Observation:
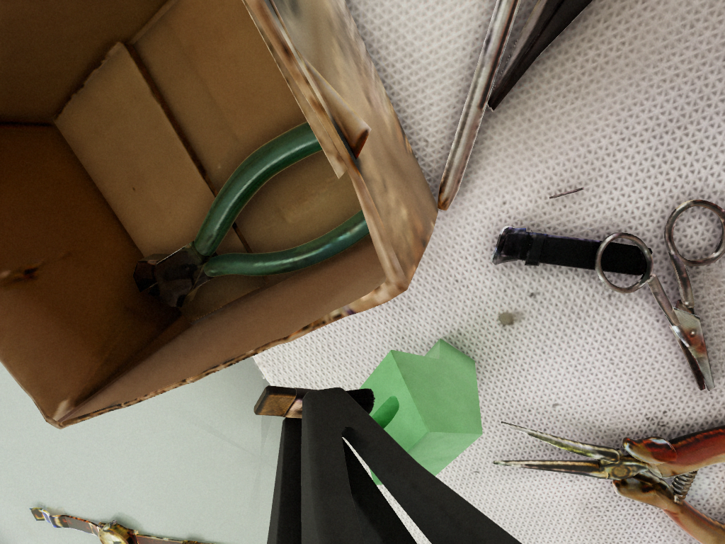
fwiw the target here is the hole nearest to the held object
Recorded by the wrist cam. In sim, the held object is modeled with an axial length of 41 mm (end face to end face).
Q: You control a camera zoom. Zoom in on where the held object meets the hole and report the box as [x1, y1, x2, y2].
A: [240, 220, 540, 520]
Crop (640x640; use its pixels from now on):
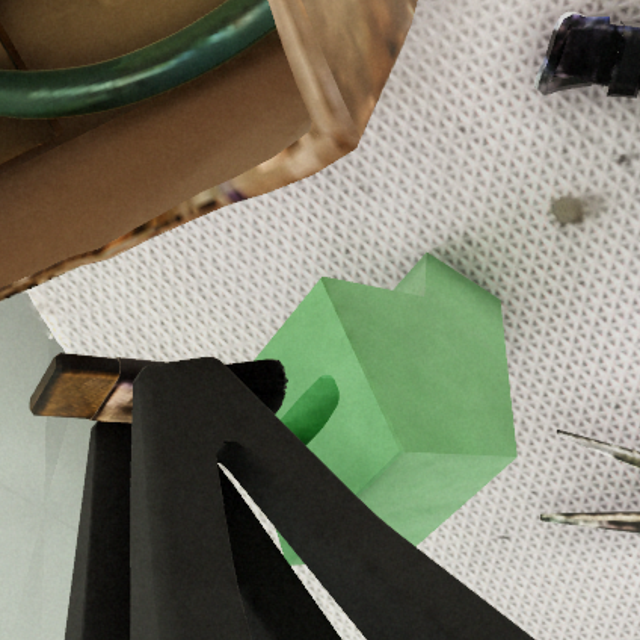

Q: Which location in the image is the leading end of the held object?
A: (274, 403)

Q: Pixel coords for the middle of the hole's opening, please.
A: (303, 420)

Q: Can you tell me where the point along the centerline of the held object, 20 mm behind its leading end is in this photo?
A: (170, 394)

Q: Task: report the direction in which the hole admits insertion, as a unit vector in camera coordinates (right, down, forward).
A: [0.81, 0.27, 0.53]

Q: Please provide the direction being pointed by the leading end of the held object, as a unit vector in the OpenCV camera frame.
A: [0.84, 0.25, 0.49]

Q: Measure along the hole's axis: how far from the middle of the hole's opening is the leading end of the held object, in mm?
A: 15 mm

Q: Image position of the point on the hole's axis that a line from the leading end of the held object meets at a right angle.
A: (239, 416)

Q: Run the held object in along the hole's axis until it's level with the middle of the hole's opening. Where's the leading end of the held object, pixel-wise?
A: (340, 408)

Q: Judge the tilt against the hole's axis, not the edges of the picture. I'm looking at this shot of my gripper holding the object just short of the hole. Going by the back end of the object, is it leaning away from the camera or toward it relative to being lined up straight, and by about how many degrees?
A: Away from the camera, 3°

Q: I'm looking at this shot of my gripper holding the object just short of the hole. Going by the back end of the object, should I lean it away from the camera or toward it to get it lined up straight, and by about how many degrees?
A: Toward the camera, 3°

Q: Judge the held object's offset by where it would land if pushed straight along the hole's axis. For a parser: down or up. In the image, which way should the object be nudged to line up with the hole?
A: down

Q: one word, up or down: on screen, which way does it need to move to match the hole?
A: down

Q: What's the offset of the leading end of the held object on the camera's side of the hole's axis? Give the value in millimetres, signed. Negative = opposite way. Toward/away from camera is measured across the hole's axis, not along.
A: 10
